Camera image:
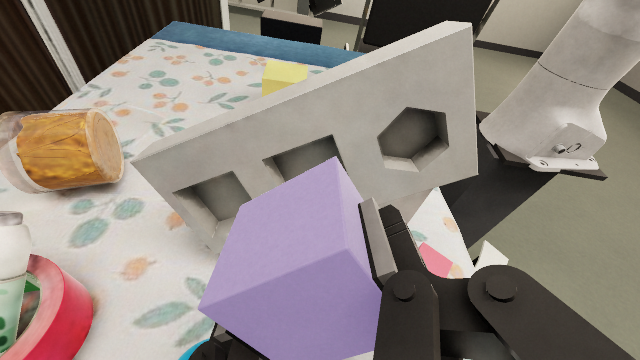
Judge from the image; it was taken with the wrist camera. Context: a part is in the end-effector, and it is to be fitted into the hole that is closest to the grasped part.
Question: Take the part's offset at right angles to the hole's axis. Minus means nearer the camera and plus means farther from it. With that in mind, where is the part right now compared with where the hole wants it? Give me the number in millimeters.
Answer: -15.5 mm
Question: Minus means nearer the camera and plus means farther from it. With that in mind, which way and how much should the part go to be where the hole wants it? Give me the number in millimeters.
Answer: +15.5 mm
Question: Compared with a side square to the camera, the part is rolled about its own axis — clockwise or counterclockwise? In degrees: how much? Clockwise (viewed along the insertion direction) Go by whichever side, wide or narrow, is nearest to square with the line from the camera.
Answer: 32° counterclockwise
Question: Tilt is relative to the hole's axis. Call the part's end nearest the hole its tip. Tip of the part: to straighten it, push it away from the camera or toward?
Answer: Toward
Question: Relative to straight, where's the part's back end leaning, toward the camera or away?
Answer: It's leaning toward the camera.
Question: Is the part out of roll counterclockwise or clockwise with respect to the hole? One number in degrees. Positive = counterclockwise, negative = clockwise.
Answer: 9
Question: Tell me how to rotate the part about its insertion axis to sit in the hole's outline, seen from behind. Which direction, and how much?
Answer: Clockwise, 9 degrees
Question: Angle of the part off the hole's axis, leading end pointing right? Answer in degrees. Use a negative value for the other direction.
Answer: 1
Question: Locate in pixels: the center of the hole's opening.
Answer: (310, 177)
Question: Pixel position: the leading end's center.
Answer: (314, 219)
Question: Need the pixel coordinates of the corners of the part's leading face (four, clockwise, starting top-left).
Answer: (240, 205), (335, 155), (384, 233), (299, 267)
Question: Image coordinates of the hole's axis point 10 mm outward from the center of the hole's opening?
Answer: (310, 185)
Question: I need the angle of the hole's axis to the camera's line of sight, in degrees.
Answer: 33
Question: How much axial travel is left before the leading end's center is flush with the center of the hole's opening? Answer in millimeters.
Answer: 61.5 mm
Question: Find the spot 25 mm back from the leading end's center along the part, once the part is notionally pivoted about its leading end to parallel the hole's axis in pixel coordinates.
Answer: (315, 262)
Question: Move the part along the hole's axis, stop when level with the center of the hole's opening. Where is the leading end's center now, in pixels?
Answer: (313, 157)
